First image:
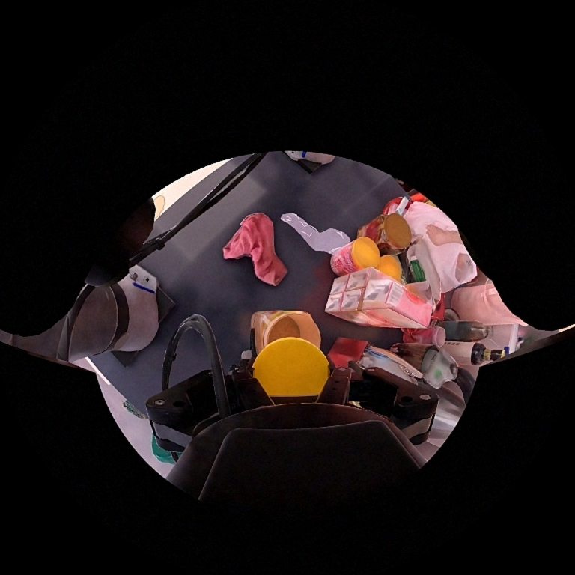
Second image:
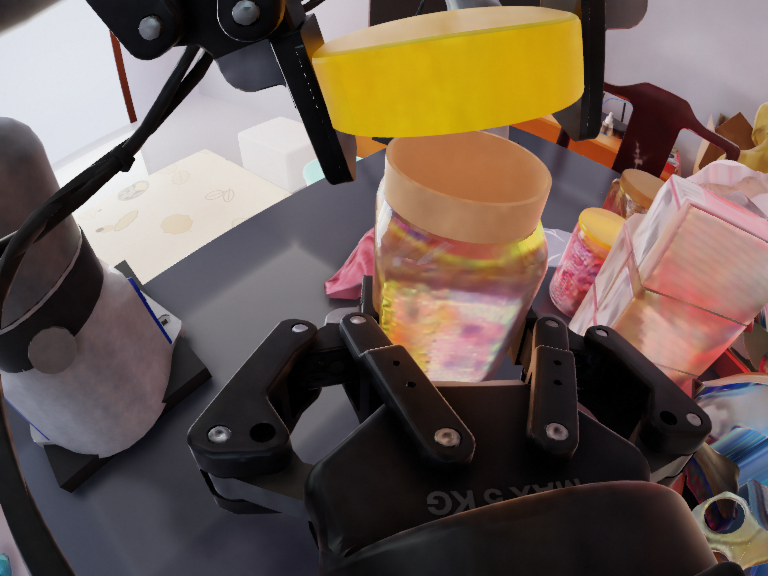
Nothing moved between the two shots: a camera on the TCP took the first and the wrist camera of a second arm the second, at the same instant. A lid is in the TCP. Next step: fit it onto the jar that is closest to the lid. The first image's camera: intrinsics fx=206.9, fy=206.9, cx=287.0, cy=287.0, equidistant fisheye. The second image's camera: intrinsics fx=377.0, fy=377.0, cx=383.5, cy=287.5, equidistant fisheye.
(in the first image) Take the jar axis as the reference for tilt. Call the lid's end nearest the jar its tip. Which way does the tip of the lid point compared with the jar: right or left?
Right
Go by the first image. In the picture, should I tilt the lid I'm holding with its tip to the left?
Yes
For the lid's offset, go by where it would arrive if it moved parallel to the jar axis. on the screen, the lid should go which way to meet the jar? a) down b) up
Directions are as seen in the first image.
b
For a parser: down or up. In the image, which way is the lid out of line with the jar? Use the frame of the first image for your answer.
down
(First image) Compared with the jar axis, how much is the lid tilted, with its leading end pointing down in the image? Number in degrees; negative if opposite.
2
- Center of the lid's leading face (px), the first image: [290, 373]
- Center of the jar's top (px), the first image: [294, 341]
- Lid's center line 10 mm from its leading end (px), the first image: [291, 376]
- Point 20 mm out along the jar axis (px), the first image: [302, 344]
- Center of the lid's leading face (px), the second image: [452, 86]
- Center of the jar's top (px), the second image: [470, 158]
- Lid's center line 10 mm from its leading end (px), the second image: [444, 45]
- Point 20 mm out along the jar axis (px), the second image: [480, 99]
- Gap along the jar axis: 29 mm
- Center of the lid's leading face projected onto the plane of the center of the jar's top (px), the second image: [438, 190]
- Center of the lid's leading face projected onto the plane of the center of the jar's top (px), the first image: [281, 365]
